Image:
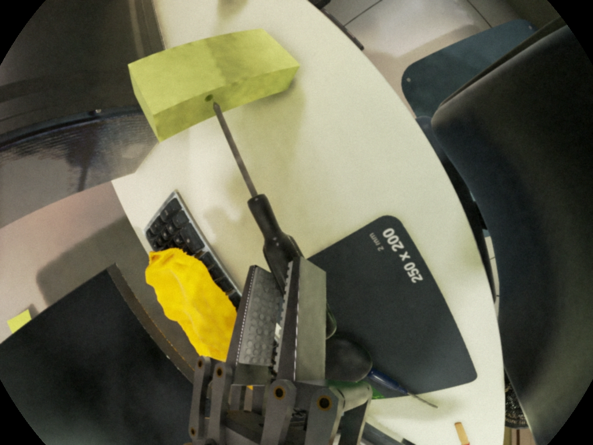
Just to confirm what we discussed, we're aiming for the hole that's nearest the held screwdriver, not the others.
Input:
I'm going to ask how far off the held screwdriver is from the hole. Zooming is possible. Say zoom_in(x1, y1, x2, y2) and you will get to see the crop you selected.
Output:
zoom_in(170, 70, 270, 170)
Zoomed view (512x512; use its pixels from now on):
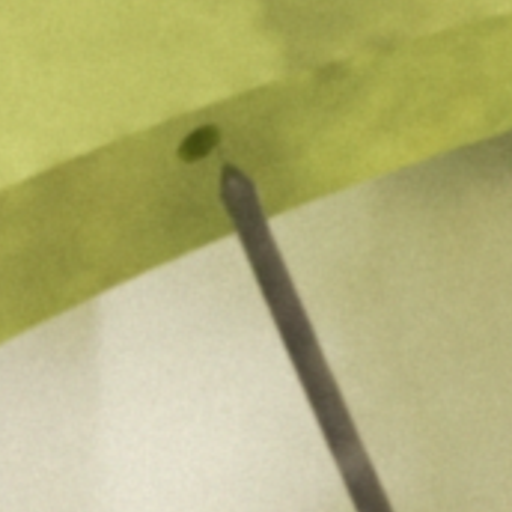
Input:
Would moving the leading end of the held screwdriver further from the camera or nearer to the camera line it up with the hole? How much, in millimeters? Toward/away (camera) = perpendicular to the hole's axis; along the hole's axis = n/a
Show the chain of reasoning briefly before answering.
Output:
Leading end at [217, 144], hole at [199, 143]
Gap along the axis ≈ 1.7 mm
Pushed straight in, it lands at [211, 135]
Its miss has a component of 0.6 px further from the camera
Scale that way ≈ 4.76 px/mm
Offset = 0.6 / 4.76 = 0.1 mm
Answer: nearer, 0.1 mm
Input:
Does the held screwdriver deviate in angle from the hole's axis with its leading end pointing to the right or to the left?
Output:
right
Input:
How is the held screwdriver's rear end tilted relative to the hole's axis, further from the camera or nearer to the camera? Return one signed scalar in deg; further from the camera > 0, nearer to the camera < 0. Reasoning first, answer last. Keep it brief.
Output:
If it were straight, the held screwdriver would be seen about 55° from end-on
It's seen about 61° from end-on
Its rear end leans 61 - 55 = 6° further from the camera, so its leading end points nearer to the camera
Answer: 6
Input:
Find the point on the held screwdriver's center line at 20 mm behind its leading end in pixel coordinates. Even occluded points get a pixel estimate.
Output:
[277, 288]
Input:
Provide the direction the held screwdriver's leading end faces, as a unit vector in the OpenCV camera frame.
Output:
[-0.41, -0.90, -0.14]
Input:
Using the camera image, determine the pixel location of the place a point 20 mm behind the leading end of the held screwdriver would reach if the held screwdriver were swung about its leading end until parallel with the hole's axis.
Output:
[305, 263]
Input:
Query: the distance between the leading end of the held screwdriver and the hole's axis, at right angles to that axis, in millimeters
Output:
1.6 mm
